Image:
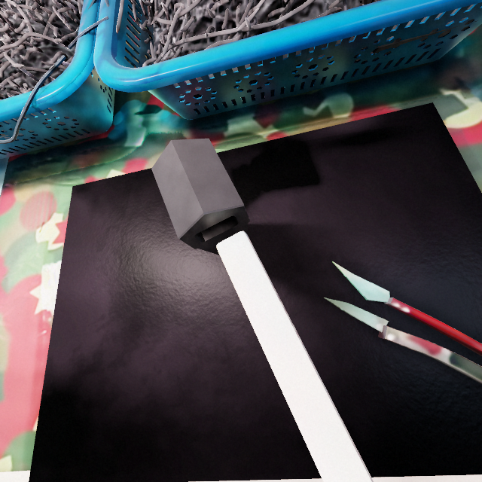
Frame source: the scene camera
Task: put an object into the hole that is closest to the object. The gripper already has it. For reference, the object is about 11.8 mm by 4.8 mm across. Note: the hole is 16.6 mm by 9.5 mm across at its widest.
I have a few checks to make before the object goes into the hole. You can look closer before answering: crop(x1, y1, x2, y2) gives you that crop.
crop(130, 170, 320, 360)
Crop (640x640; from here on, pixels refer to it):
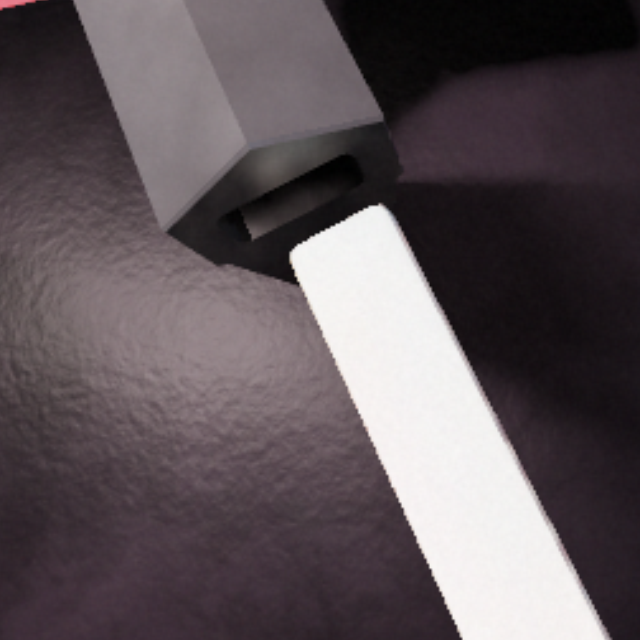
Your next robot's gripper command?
Tilt the object's rear end 3° closer to the camera, pivoting on its leading end. Turn it 3° clockwise, as seen from its rear end. Shift the object 0.31 cm left. Then guide it straight in.
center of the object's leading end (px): [337, 228]
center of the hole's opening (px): [293, 200]
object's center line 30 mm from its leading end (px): [467, 496]
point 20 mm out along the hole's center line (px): [368, 363]
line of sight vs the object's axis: 72°
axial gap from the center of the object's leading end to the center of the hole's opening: 0.57 cm
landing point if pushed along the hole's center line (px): [316, 185]
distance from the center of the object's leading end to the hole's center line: 0.32 cm
